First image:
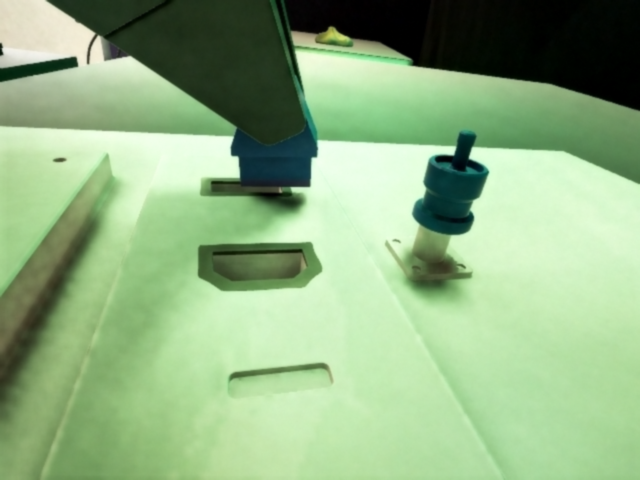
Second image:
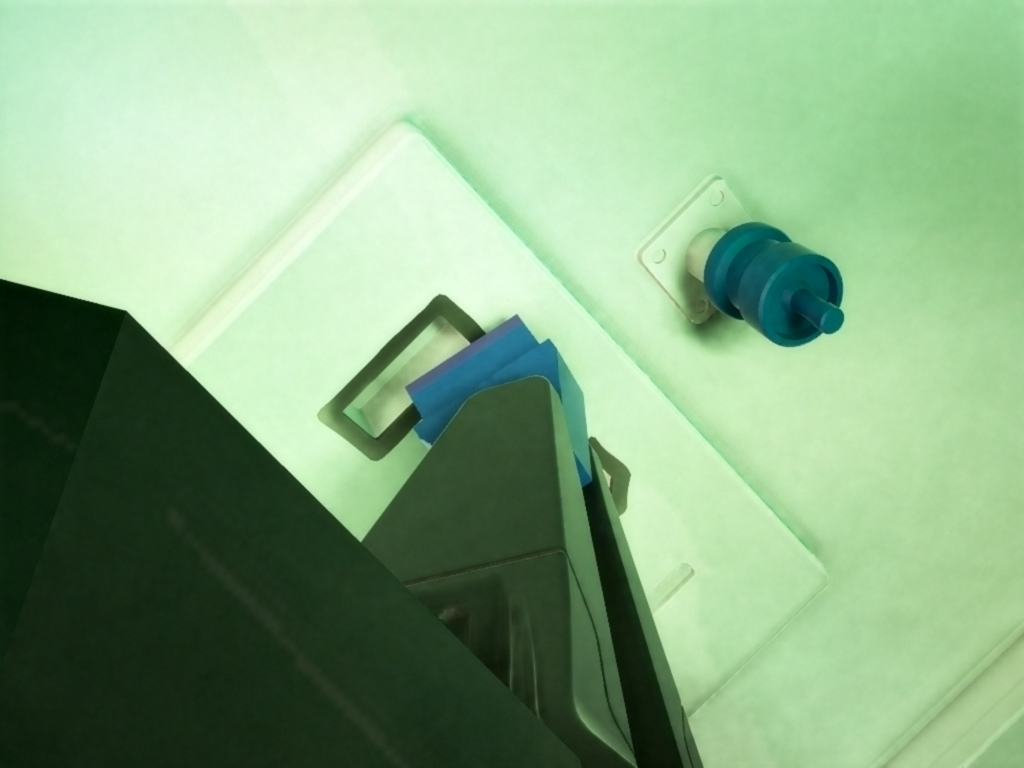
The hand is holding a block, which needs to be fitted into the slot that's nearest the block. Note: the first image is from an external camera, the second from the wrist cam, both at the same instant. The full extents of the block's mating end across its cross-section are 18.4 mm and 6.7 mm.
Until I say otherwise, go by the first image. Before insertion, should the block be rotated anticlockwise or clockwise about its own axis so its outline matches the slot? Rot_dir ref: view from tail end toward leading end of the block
anticlockwise
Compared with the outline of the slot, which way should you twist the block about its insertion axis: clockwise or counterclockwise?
Twist it counterclockwise.
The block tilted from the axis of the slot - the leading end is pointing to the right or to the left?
right
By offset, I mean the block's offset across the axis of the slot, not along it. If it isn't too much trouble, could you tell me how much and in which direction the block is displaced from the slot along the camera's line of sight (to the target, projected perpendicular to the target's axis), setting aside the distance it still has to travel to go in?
2.7 mm toward the camera
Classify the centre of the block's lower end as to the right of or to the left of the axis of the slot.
right
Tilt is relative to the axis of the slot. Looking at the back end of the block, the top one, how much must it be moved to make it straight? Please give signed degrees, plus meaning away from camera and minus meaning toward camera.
+10°
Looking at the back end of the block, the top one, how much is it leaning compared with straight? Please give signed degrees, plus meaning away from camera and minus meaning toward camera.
-10°
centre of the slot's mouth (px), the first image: x=246, y=186
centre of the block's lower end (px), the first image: x=276, y=180
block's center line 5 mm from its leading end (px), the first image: x=275, y=163
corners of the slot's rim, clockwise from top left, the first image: x=210, y=180, x=279, y=181, x=283, y=192, x=210, y=192
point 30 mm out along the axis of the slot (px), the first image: x=247, y=69
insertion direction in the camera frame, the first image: [-0.11, 0.85, 0.52]
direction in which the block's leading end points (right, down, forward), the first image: [-0.04, 0.75, 0.66]
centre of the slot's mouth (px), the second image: x=408, y=379
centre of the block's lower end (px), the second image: x=471, y=365
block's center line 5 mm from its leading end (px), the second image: x=483, y=385
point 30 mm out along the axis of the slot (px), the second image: x=477, y=482
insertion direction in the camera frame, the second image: [-0.35, -0.41, 0.84]
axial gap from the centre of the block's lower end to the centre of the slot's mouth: 3.6 mm
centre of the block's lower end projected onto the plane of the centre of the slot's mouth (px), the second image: x=463, y=355
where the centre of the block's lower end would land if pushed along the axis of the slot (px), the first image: x=275, y=192
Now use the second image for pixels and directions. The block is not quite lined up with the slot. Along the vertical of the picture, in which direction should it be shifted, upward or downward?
Downward
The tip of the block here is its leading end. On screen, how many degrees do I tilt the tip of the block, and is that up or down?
11°, down
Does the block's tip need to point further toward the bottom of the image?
Yes
